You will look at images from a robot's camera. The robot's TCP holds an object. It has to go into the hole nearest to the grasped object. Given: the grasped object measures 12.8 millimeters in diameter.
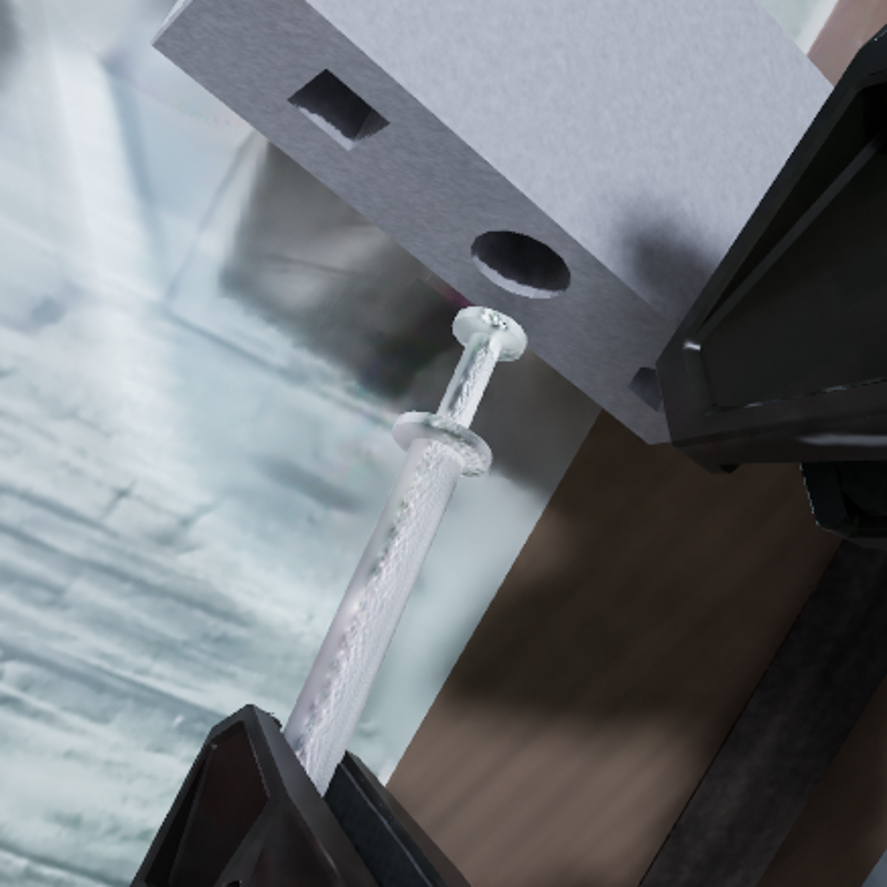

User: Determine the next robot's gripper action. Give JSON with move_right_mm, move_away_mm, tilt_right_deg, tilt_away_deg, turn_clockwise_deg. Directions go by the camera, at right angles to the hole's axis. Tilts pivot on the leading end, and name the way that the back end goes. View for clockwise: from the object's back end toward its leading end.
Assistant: {"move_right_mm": 0.1, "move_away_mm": -3.9, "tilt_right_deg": 0, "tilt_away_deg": 1, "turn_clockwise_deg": 0}
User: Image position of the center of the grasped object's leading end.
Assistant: [491, 330]
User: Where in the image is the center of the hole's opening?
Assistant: [520, 265]
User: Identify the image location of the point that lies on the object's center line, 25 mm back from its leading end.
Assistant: [420, 493]
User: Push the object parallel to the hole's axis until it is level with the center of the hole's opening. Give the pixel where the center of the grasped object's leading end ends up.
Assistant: [513, 279]
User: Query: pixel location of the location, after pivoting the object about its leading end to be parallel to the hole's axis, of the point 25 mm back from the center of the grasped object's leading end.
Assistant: [419, 494]
